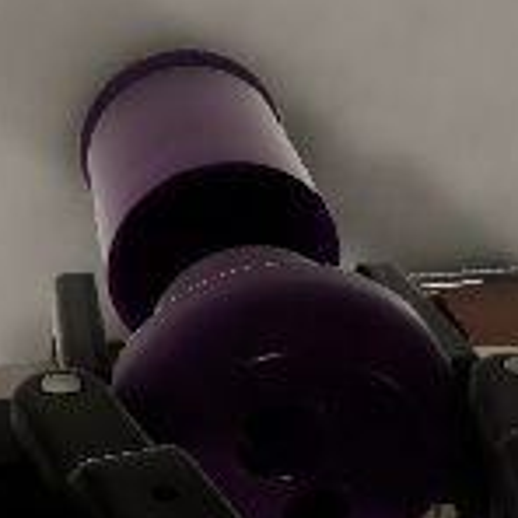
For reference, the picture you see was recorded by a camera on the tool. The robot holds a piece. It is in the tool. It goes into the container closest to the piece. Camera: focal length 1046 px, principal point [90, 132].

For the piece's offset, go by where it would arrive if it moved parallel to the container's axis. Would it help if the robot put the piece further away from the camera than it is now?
Yes
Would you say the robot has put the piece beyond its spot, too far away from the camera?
No
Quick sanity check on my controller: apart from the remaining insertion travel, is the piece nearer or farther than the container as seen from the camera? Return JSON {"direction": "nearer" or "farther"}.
{"direction": "nearer"}
